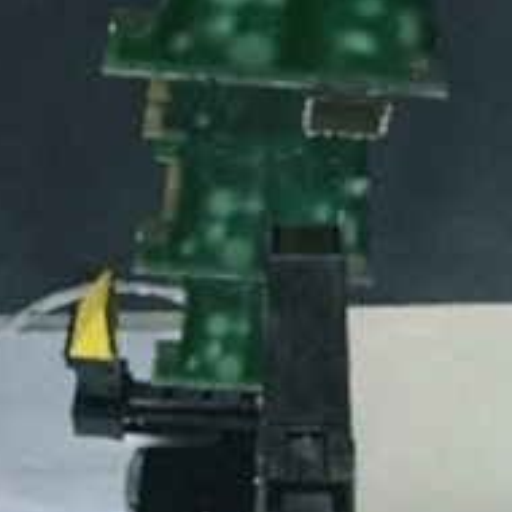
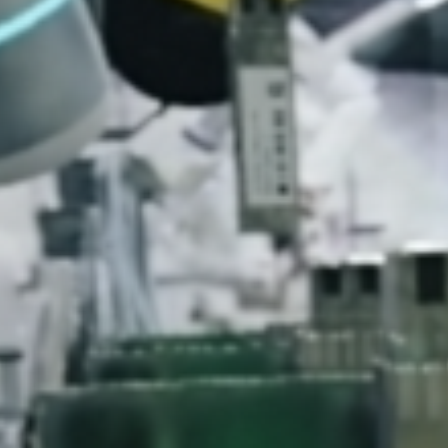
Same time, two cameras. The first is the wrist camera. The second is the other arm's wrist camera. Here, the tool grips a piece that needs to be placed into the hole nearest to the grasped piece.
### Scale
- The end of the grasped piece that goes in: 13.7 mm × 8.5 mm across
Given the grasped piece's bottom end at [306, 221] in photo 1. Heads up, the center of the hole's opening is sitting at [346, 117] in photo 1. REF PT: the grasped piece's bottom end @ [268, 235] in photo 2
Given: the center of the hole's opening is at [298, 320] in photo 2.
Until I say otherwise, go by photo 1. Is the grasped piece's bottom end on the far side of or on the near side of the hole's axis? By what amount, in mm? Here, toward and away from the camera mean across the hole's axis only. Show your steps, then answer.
Photo 1: leading end at [306, 221], hole at [346, 117]
Photo 2: leading end at [268, 235], hole at [298, 320]
Let g be the gap along the axis, d the offset away from photo 1's camera, and s the offset to the right in photo 1
s ≈ -7.5 mm
In photo 1 it looks 18.4 mm out along the axis: 0.76 g + 0.65 d + 0.02 s = 18.4
In photo 2 it looks 19.7 mm out along the axis: 1.0 g - 0.03 d + 0.01 s = 19.7
Solving: g = 19.9 mm, d = 5.2 mm
So: 5.2 mm to the far side
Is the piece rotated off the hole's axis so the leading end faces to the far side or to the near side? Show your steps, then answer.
If it were straight, the piece would be seen about 57° from end-on
It's seen about 53° from end-on
Its tail end leans 57 - 53 = 4° to the near side, so its leading end points to the far side
So: far side
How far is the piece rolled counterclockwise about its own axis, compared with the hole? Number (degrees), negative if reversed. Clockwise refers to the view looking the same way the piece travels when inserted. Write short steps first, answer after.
Across its leading end, its midline runs from [268, 222] to [344, 221]
Matched to the hole, that would run from [268, 219] to [344, 224]
So it's rolled about 7° counterclockwise
So: 7
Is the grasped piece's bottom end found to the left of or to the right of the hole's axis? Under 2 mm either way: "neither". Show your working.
Leading end at [306, 221], hole at [346, 117]
Gap along the axis ≈ 19.9 mm
Pushed straight in, it lands at [307, 135]
Its miss has a component of 39.3 px left
Scale that way ≈ 5.24 px/mm
Offset = 39.3 / 5.24 = 7.5 mm
So: left
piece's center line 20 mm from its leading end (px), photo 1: [306, 319]
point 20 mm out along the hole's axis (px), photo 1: [349, 206]
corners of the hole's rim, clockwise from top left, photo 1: [312, 97], [388, 103], [378, 136], [306, 131]
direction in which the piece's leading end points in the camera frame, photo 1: [0.02, -0.79, 0.61]
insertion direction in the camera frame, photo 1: [0.03, -0.83, 0.55]
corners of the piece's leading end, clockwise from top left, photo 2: [235, 238], [242, 233], [302, 232], [294, 236]
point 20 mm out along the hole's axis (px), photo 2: [295, 235]
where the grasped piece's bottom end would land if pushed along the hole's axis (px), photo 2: [272, 322]
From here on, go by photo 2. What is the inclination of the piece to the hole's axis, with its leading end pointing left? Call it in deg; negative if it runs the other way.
0
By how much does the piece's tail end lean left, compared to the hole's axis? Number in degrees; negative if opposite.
0
